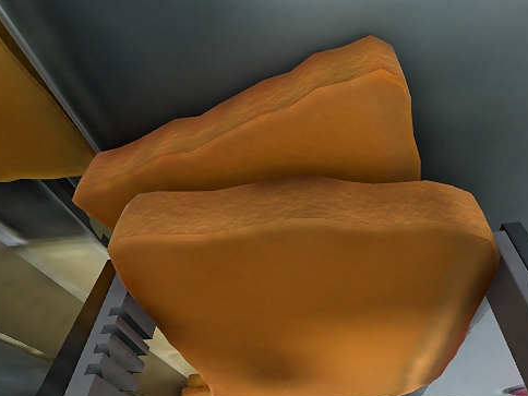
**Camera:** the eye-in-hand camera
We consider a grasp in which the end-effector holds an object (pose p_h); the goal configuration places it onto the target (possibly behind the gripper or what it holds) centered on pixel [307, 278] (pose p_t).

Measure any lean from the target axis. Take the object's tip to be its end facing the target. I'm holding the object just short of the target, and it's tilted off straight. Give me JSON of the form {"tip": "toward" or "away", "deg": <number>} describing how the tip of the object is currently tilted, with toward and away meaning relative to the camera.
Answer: {"tip": "away", "deg": 4}

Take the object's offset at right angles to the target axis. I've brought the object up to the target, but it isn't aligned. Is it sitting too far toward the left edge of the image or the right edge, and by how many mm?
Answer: The right edge, 3 mm

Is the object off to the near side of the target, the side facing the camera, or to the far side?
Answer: far

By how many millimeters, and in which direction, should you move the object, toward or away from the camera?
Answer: 10 mm toward the camera
